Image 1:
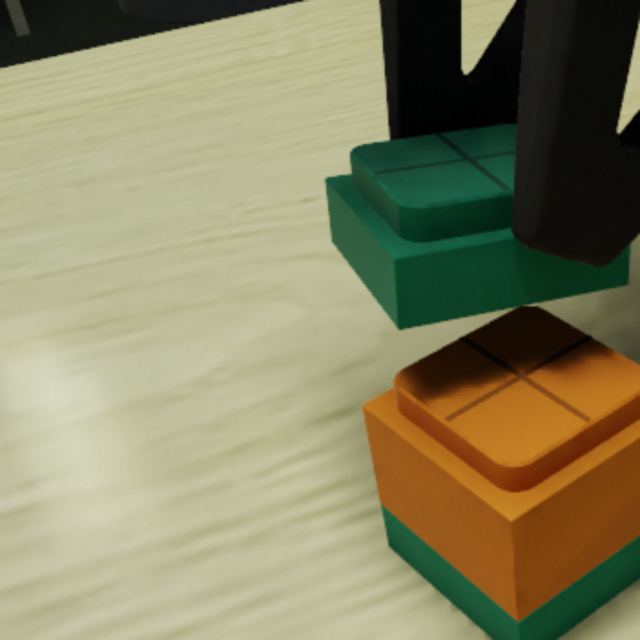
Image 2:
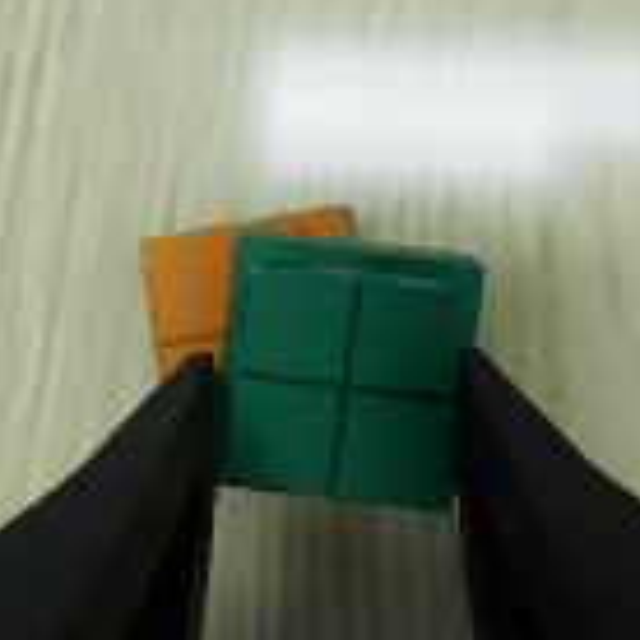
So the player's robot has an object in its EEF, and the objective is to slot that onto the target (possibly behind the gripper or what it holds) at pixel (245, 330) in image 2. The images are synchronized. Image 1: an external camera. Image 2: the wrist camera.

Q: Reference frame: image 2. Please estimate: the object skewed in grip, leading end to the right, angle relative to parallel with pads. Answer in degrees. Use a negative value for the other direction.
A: 0
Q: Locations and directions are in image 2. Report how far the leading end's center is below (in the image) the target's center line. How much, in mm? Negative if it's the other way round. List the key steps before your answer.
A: Leading end at (344, 355), target at (245, 330)
Gap along the axis ≈ 9.0 mm
Pushed straight on, it lands at (350, 345)
Its miss has a component of 14.0 px toward the bottom of the picture
Scale that way ≈ 6.95 px/mm
Offset = 14.0 / 6.95 = 2.0 mm
So: 2.0
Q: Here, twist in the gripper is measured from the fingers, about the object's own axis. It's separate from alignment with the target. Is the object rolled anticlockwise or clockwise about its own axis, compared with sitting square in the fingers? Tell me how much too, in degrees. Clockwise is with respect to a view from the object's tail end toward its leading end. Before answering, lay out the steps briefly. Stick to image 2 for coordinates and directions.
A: Across its leading end, its midline runs from (228, 340) to (459, 369)
Square in the fingers, that would run from (227, 357) to (460, 353)
So it's rolled about 8° clockwise
So: 8 deg clockwise
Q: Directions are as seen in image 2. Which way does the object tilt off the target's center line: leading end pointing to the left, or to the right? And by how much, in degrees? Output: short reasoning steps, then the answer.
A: Leading end at (344, 355)
10 mm back along its center line: (345, 376)
If it were straight, that would be at (336, 367)
The difference has a component of 8.6 px to the right
At about 7.97 px/mm, that's 8.6 / 7.97 = 1.1 mm
Its tail end leans asin(1.1 / 10) = 6° that way, so its leading end points to the left
So: 6 deg left
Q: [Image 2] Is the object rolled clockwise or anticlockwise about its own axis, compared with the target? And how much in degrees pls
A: 18 deg clockwise
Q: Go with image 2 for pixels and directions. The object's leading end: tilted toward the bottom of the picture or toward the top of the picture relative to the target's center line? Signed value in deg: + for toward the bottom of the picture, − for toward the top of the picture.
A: -6
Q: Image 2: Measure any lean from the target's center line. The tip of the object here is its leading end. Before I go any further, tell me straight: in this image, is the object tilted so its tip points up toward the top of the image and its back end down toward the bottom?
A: Yes
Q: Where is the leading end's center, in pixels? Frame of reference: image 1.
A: (472, 262)
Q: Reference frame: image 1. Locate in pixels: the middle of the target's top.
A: (521, 376)
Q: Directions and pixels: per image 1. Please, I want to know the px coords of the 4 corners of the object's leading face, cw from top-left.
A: (331, 241), (531, 208), (629, 285), (398, 330)
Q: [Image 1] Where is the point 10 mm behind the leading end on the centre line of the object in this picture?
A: (470, 191)
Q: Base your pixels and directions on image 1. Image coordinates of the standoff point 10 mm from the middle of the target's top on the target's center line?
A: (518, 313)
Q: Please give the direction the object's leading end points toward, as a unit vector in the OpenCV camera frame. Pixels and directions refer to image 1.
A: [0.02, 0.83, 0.56]
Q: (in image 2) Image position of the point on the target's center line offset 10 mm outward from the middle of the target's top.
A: (230, 339)
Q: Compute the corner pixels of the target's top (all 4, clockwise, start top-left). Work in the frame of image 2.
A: (144, 255), (319, 224), (350, 408), (171, 437)
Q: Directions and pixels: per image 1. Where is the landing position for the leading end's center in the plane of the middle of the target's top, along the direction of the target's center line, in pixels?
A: (477, 317)
